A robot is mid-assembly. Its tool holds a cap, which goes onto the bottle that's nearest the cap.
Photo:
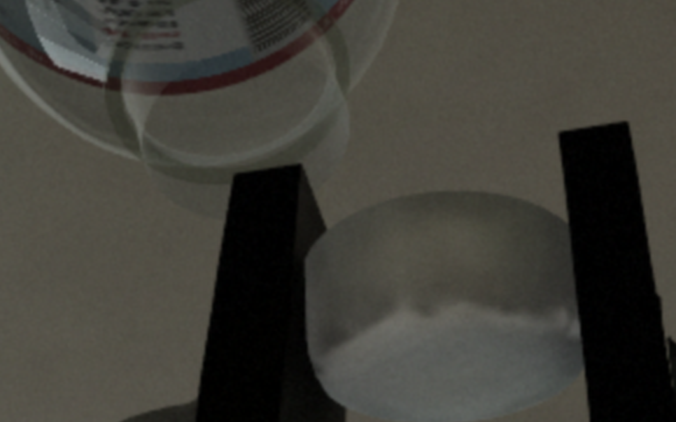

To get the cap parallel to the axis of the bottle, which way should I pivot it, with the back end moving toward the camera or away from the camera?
toward

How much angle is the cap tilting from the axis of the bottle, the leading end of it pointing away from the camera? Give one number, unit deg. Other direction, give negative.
-13

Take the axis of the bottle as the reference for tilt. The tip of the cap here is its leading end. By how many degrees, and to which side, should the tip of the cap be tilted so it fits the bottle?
17° to the left

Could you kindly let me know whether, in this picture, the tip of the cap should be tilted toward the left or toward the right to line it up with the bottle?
The tip should be tilted toward the left.

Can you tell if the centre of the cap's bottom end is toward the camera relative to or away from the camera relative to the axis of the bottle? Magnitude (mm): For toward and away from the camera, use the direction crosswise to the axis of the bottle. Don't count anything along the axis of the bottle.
8 mm away

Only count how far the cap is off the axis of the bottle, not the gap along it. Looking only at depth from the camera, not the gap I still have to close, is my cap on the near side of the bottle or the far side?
It's on the far side.
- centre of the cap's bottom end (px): [444, 267]
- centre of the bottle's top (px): [248, 139]
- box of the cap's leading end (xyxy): [302, 187, 585, 333]
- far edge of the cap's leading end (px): [471, 330]
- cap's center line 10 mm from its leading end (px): [451, 356]
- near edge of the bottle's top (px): [211, 56]
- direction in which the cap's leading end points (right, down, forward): [-0.07, -0.86, 0.51]
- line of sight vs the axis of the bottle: 37°
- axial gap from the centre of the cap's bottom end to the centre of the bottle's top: 21 mm
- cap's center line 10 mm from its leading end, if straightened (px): [476, 336]
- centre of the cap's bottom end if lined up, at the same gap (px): [290, 268]
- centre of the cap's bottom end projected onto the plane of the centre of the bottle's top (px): [388, 144]
